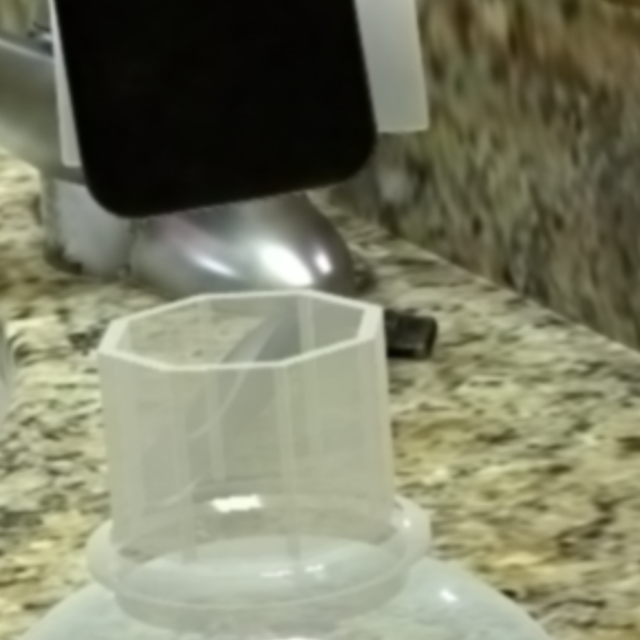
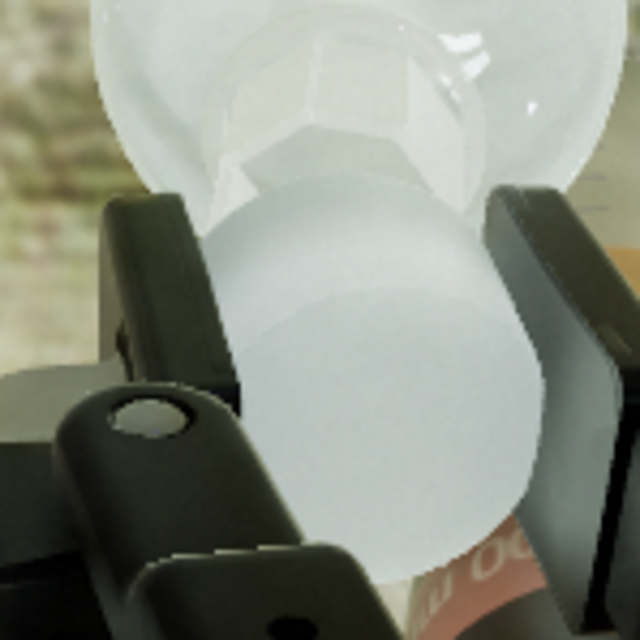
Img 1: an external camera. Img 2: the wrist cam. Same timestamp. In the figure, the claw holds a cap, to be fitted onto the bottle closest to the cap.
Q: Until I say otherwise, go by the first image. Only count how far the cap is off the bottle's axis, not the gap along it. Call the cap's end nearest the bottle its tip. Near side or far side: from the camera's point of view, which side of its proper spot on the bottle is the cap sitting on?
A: Far side

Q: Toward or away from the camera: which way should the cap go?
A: Toward the camera

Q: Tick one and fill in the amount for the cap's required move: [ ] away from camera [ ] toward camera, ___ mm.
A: Toward camera, 1 mm

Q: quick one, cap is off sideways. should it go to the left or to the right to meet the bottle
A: to the left

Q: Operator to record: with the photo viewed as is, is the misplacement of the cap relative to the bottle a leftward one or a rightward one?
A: Rightward

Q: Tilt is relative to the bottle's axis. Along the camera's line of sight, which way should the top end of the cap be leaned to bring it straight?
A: Toward the camera

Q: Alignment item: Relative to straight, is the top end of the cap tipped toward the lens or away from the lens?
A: The top end is tipped 13.9° away from the lens.

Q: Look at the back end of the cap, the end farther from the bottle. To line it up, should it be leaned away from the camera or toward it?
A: Toward it
